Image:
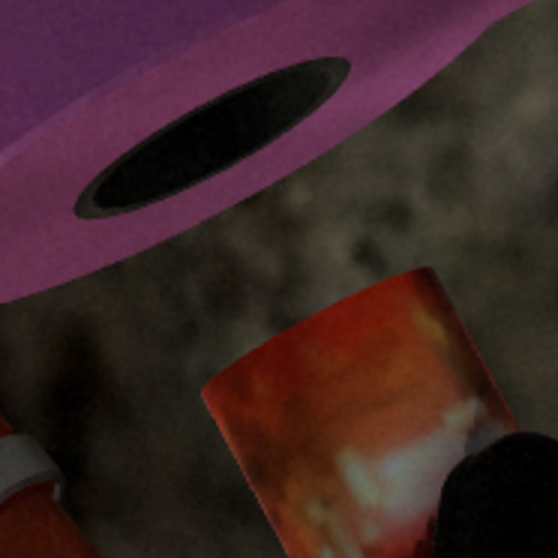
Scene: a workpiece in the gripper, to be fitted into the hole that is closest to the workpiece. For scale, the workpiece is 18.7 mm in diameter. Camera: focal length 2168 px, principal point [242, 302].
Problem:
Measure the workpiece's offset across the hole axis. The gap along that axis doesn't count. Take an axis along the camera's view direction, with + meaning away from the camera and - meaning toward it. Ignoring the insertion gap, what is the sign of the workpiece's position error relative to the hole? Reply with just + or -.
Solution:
-
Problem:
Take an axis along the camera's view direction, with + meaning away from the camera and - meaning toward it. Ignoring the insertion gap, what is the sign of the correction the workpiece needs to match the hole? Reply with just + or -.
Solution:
+
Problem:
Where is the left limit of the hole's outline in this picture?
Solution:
[94, 205]
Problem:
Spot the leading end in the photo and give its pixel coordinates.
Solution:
[317, 332]
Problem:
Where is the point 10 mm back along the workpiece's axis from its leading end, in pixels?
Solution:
[384, 456]
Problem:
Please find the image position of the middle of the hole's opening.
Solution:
[212, 140]
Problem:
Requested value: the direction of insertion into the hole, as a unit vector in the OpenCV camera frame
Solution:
[-0.47, -0.87, 0.15]
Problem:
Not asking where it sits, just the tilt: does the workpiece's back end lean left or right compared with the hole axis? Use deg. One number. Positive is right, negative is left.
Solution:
0
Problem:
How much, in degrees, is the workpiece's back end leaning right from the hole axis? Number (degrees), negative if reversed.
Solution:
0
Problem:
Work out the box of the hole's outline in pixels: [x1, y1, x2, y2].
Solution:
[93, 69, 331, 208]
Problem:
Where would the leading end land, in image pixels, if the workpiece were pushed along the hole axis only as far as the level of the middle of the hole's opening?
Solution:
[209, 134]
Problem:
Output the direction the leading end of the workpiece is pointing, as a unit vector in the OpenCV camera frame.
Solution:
[-0.47, -0.87, 0.15]
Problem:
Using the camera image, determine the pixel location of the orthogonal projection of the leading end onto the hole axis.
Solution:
[319, 335]
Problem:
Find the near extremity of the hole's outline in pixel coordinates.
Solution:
[197, 112]
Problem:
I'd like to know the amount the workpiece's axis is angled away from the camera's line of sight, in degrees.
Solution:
83
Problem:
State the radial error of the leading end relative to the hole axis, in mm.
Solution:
2
